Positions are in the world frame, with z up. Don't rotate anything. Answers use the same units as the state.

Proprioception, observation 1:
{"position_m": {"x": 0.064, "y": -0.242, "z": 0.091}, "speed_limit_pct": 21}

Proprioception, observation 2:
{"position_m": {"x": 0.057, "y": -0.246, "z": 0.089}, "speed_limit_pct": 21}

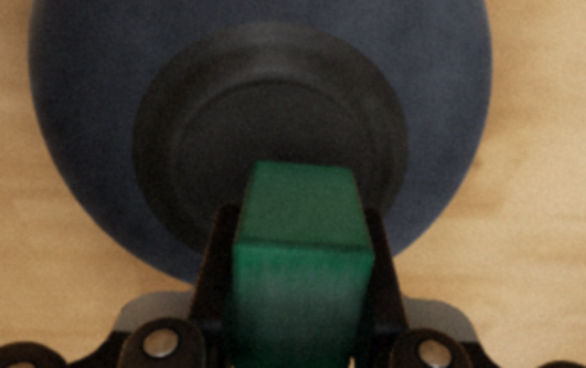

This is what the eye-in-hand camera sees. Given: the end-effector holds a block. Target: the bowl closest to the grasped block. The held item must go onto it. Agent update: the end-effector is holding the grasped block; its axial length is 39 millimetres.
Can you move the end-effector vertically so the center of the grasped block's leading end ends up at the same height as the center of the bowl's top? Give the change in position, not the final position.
{"x": 0.000, "y": 0.000, "z": -0.012}
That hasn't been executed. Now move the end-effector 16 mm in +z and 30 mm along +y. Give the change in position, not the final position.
{"x": 0.000, "y": 0.030, "z": 0.016}
